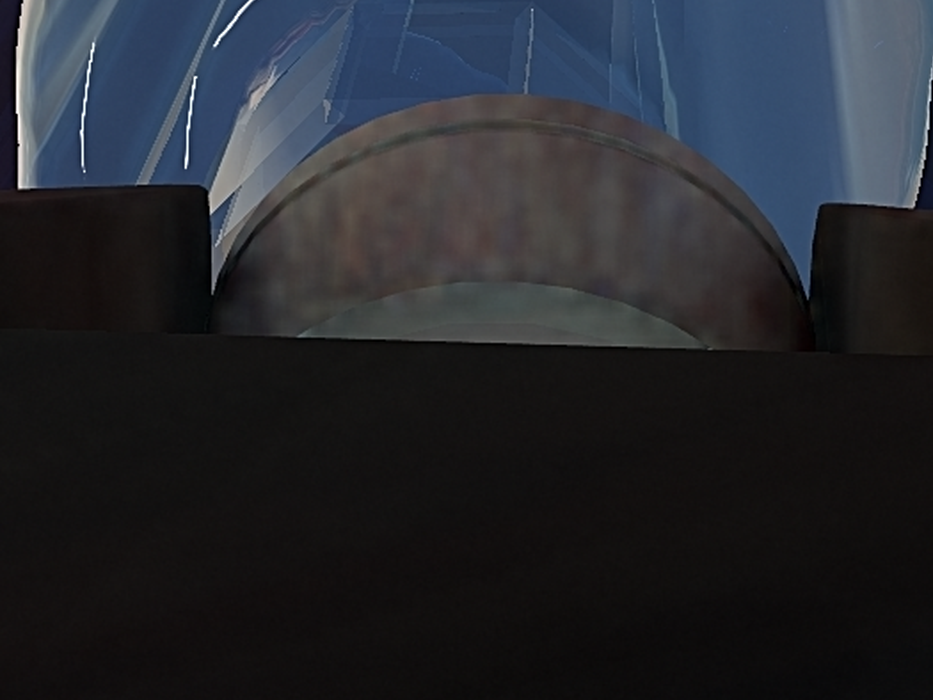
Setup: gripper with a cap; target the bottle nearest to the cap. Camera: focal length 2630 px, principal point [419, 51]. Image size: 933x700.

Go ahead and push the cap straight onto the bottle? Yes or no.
No. Swing the cap's back end 3° toward the viewer, pivoting on its leading end. Shift the cap 4 mm to the left and 1 mm toward the viewer. Then guide it straight on.

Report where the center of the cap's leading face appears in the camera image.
[508, 369]

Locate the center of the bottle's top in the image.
[433, 318]

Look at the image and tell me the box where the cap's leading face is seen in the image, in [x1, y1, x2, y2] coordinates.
[205, 90, 816, 624]

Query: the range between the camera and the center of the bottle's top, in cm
14.1 cm

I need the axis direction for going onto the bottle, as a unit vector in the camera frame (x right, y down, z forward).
[0.07, -0.34, 0.94]

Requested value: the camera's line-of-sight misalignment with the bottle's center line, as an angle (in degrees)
26

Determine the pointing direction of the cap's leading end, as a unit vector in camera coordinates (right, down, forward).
[0.05, -0.39, 0.92]

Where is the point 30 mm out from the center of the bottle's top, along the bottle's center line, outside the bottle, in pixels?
[384, 621]

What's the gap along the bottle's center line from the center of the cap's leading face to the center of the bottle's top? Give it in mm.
2 mm

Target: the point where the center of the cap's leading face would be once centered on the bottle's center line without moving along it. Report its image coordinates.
[430, 337]

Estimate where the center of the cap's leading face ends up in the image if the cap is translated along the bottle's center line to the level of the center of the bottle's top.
[510, 349]
